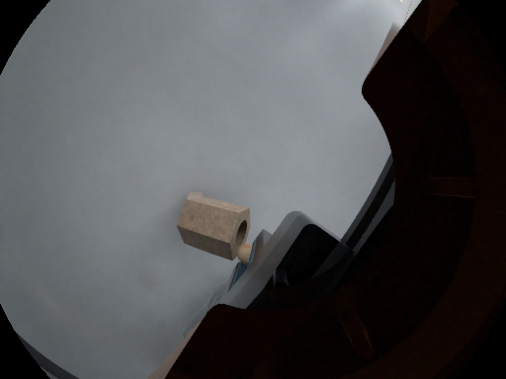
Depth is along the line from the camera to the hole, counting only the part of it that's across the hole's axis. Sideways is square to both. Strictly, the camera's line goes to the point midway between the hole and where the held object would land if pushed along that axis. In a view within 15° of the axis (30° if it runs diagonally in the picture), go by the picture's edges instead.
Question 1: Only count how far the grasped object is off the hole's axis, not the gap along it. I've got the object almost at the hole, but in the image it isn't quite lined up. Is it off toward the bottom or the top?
bottom

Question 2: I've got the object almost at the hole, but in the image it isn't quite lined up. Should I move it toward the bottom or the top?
top

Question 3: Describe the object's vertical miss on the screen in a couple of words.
Too far down

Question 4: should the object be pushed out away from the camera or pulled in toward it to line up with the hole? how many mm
pushed out away from the camera, 7 mm

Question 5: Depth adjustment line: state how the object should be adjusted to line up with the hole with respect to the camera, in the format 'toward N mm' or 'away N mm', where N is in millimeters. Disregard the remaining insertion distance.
away 7 mm
